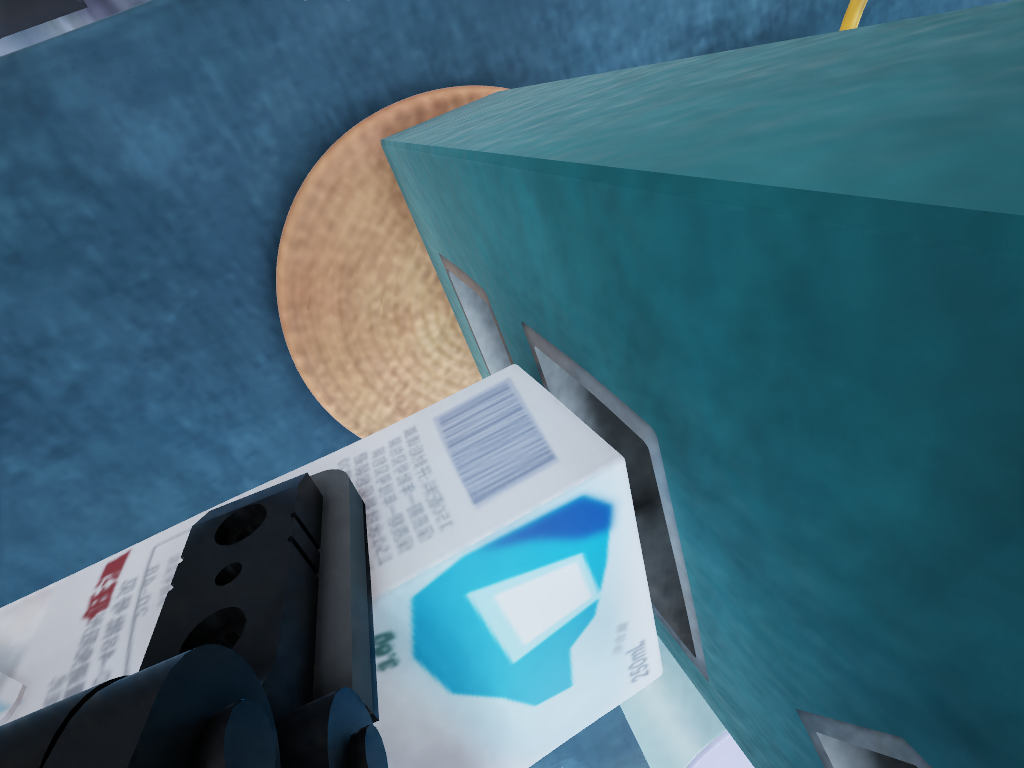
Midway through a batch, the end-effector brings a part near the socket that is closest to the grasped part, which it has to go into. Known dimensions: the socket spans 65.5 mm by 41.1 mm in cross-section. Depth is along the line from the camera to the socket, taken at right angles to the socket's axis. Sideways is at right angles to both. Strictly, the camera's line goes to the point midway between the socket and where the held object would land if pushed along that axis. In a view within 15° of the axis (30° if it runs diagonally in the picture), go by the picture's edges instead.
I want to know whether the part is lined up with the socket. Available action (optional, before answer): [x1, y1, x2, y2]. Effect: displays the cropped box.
[340, 210, 860, 730]
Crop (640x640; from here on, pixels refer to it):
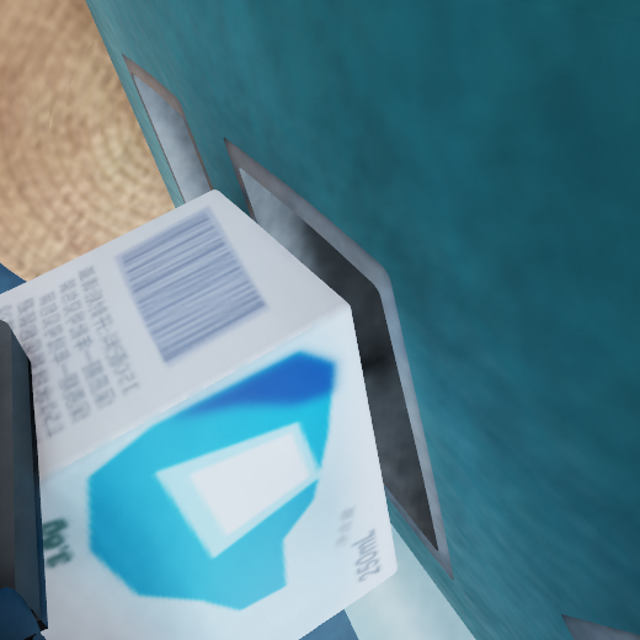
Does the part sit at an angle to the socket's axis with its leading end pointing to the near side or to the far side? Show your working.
Leading end at (309, 379)
30 mm back along its center line: (155, 468)
If it were straight, that would be at (156, 469)
The difference has a component of 1.6 px to the near side
At about 0.64 px/mm, that's 1.6 / 0.64 = 2.5 mm
Its back end leans asin(2.5 / 30) = 5° that way, so its leading end points to the far side
Final answer: far side
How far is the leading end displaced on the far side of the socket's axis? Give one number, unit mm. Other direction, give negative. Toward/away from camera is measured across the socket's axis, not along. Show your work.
Leading end at (309, 379), socket at (339, 361)
Gap along the axis ≈ 5.7 mm
Pushed straight in, it lands at (336, 362)
Its miss has a component of 2.9 px to the far side
Scale that way ≈ 1.27 px/mm
Offset = 2.9 / 1.27 = 2.3 mm
Final answer: 2.3
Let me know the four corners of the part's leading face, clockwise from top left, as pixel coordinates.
(216, 184), (357, 307), (402, 572), (283, 417)
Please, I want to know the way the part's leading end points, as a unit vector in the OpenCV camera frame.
[0.88, -0.42, 0.24]
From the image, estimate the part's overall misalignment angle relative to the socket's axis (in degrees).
5°
